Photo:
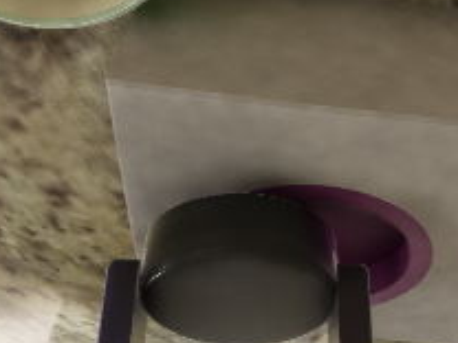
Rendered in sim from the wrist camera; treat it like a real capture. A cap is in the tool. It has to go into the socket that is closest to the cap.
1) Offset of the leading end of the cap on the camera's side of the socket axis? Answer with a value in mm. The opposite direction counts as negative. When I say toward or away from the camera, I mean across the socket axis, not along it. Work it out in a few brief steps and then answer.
Leading end at [240, 248], socket at [315, 256]
Gap along the axis ≈ 4.5 mm
Pushed straight in, it lands at [244, 231]
Its miss has a component of 13.9 px towards the camera
Scale that way ≈ 2.49 px/mm
Offset = 13.9 / 2.49 = 5.6 mm
=> 5.6
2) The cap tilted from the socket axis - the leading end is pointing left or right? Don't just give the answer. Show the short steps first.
Leading end at [240, 248]
10 mm back along its center line: [239, 289]
If it were straight, that would be at [232, 289]
The difference has a component of 7.3 px right
At about 4.99 px/mm, that's 7.3 / 4.99 = 1.5 mm
Its back end leans asin(1.5 / 10) = 9° that way, so its leading end points left
=> left
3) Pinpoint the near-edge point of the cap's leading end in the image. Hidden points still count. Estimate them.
[245, 191]
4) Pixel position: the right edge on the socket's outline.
[408, 266]
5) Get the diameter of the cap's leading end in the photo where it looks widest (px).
191
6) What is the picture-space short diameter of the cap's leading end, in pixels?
103
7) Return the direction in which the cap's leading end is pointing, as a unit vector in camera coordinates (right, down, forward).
[0.04, -0.59, 0.81]
